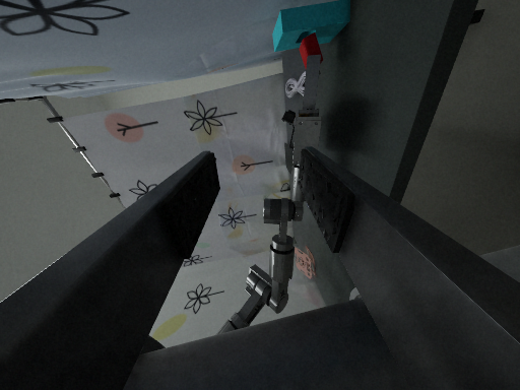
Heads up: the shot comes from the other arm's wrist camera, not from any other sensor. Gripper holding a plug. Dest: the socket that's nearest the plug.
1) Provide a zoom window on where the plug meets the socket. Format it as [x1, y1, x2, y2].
[240, 0, 350, 110]
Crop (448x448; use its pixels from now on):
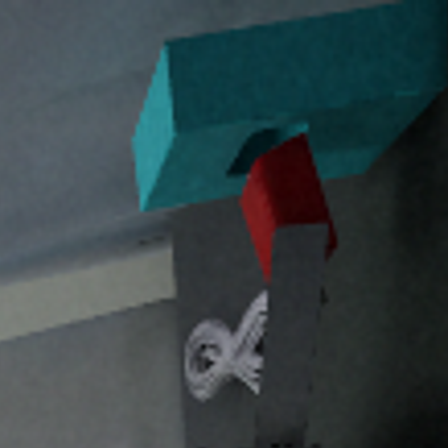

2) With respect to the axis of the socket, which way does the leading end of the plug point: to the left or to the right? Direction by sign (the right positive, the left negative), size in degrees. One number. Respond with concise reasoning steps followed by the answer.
Leading end at [270, 166]
20 mm back along its center line: [285, 214]
If it were straight, that would be at [273, 220]
The difference has a component of 12.5 px to the right
At about 2.31 px/mm, that's 12.5 / 2.31 = 5.4 mm
Its back end leans asin(5.4 / 20) = 16° that way, so its leading end points to the left
Final answer: -16

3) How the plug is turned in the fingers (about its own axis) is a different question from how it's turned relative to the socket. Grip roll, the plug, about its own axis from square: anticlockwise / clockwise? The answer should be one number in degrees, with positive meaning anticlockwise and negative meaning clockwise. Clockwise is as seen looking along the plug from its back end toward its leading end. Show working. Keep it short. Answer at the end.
Across its leading end, its midline runs from [244, 181] to [296, 151]
Square in the fingers, that would run from [244, 184] to [297, 148]
So it's rolled about 12° clockwise
Final answer: -12
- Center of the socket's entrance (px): [265, 151]
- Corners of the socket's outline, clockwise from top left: [251, 131], [312, 120], [277, 169], [223, 178]
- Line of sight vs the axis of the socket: 70 degrees
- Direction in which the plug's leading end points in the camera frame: [-0.43, -0.86, -0.26]
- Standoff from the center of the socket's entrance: 6.4 mm
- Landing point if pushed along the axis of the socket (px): [269, 149]
